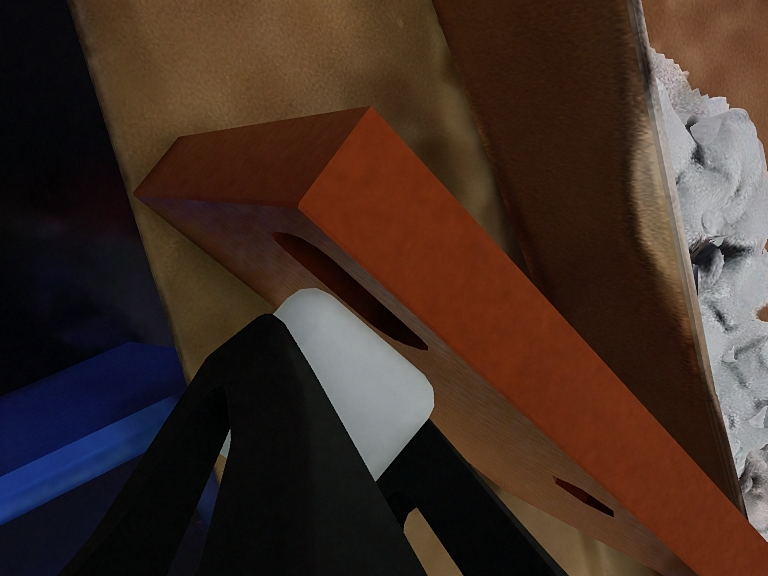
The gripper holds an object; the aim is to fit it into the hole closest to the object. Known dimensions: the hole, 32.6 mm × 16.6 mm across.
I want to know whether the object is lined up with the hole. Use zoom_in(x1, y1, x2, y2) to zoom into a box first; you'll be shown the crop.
zoom_in(200, 90, 650, 540)
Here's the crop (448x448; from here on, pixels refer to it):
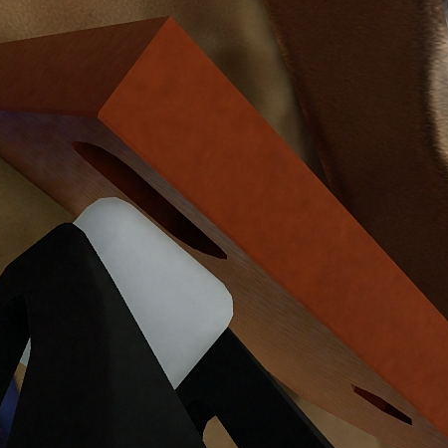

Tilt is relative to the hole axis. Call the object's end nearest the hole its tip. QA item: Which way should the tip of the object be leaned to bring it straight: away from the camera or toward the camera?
The tip should be leaned 9° away from the camera.

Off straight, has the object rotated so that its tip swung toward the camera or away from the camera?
Toward the camera

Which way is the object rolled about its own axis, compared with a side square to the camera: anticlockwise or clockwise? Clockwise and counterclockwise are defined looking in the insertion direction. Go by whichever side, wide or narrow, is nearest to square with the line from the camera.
Clockwise

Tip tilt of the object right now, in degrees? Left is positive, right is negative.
-6°

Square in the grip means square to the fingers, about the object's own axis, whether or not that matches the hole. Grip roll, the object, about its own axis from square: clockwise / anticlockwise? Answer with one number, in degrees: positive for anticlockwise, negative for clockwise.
16

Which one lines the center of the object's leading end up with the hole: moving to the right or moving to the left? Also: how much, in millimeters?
7.3 mm left

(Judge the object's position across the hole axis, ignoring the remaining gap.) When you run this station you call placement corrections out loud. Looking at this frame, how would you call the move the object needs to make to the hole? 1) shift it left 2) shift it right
1

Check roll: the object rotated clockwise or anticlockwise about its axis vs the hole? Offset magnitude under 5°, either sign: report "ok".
Anticlockwise
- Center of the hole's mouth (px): (151, 202)
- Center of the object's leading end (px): (176, 243)
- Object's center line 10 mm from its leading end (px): (137, 290)
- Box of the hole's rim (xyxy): [71, 141, 226, 258]
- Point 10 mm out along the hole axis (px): (117, 252)
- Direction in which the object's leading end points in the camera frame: [0.65, -0.76, 0.08]
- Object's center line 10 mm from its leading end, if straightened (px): (142, 294)
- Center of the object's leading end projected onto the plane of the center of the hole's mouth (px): (187, 227)
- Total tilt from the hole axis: 11°
